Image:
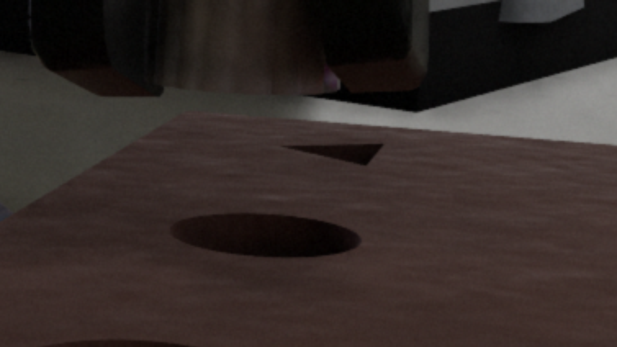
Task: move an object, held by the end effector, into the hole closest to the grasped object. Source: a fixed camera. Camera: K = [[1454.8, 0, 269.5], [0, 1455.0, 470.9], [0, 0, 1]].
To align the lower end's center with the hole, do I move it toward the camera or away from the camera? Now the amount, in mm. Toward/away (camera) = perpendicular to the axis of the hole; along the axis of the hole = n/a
10.3 mm away
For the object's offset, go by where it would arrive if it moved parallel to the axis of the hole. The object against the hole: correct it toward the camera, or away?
away
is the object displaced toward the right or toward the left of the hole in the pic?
toward the left
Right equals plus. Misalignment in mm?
-2.9 mm
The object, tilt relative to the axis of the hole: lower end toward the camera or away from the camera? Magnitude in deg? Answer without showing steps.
2° toward
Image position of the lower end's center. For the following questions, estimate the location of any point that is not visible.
(240, 83)
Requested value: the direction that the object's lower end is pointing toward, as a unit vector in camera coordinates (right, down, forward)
[-0.04, 0.93, 0.37]
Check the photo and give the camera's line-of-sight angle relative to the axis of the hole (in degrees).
75
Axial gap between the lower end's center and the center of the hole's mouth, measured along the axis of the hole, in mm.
17.1 mm
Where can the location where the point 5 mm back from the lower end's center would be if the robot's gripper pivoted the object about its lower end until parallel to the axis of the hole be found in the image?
(241, 28)
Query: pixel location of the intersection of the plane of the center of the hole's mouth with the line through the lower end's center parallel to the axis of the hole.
(235, 260)
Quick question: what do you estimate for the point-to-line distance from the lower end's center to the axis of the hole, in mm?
10.8
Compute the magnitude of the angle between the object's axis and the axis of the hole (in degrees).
2
